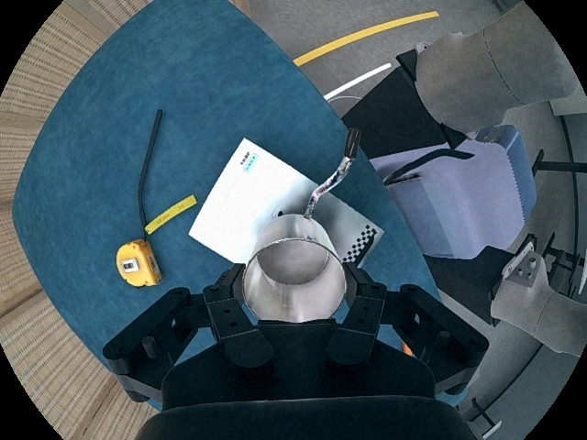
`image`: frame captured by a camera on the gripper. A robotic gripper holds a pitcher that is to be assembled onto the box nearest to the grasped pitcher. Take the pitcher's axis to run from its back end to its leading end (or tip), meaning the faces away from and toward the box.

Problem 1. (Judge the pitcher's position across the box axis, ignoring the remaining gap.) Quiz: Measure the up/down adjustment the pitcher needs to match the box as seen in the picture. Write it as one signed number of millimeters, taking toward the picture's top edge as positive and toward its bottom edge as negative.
+11 mm

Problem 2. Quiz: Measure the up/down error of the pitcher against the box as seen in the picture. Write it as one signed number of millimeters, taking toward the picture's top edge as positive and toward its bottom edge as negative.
-11 mm

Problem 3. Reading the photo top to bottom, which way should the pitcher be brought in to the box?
Toward the top

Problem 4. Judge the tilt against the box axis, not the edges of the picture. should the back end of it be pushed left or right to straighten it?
right

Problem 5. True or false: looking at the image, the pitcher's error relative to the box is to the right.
True

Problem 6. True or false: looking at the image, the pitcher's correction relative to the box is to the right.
False

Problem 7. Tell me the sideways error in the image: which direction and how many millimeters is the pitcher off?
Right, 2 mm
